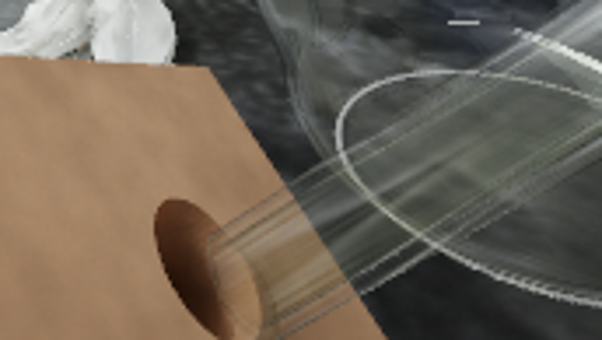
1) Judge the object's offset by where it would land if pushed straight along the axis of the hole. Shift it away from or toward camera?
Toward
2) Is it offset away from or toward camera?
Away
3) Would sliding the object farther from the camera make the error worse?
Yes
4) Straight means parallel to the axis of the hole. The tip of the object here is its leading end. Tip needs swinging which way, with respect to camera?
Away from the camera.
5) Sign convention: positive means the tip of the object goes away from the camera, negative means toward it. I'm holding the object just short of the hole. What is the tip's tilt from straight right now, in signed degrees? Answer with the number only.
-3
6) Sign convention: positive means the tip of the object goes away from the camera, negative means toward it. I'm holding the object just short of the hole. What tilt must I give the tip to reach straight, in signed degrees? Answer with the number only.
3
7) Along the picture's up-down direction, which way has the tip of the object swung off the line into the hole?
Upward
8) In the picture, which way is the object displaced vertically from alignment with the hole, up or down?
Down
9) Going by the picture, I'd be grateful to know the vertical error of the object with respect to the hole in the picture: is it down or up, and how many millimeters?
Down, 3.0 mm
